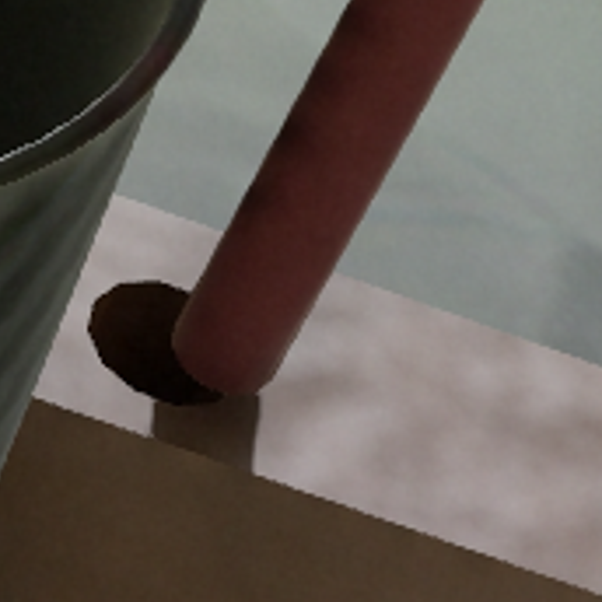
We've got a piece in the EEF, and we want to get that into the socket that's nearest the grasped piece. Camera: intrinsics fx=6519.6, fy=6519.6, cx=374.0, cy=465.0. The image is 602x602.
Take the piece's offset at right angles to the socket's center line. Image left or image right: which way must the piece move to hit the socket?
Image left
